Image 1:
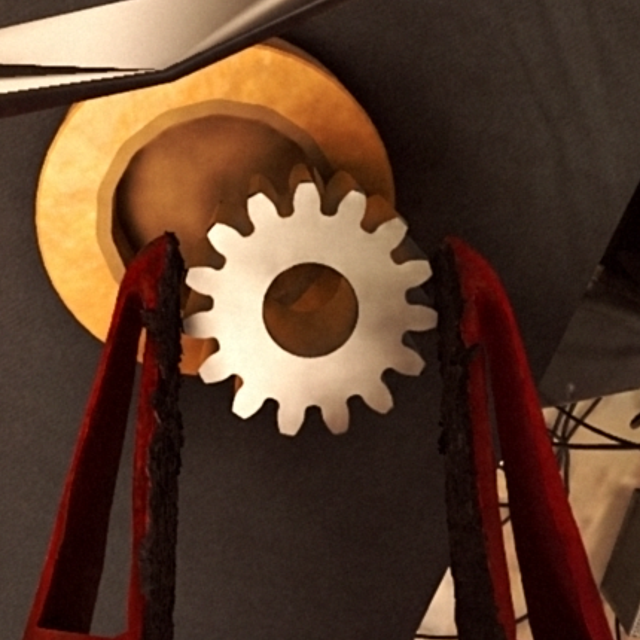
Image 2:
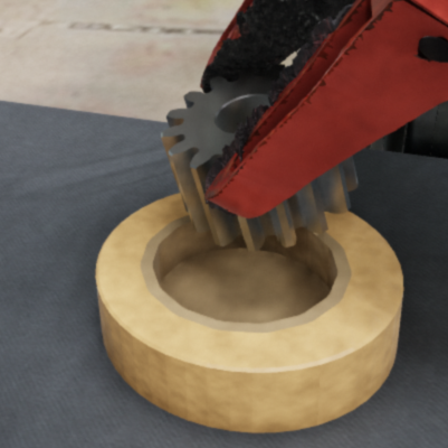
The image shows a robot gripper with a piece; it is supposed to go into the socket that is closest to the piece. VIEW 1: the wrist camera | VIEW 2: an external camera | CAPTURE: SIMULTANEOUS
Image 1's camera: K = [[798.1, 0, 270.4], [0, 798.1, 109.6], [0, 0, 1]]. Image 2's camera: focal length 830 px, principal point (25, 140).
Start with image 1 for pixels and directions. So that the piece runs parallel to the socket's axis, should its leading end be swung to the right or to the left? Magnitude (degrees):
Left, 3°

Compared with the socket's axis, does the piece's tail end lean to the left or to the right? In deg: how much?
Left, 3°

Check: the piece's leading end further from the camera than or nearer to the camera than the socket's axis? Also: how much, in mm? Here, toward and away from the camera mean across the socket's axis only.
Further, 11 mm

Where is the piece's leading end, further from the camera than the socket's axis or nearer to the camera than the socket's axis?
Further

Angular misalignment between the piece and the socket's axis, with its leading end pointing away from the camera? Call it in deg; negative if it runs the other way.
14

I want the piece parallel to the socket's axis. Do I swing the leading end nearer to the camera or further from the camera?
Nearer

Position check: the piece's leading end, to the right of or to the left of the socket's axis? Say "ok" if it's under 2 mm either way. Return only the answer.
Right

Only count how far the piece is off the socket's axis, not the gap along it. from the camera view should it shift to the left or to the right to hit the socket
to the left
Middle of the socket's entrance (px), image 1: (220, 218)
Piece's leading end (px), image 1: (302, 272)
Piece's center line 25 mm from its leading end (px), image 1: (310, 310)
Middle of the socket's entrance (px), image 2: (242, 262)
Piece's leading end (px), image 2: (268, 193)
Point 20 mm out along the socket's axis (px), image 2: (242, 194)
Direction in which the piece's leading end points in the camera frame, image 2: [0.35, 0.78, 0.51]
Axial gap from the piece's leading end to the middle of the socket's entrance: 10 mm
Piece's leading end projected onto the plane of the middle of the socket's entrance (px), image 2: (268, 225)
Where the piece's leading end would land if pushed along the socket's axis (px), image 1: (295, 250)

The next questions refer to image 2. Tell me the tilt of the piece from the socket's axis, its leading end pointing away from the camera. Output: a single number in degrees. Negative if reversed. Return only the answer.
7

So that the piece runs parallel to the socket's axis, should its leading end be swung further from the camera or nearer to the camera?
Nearer
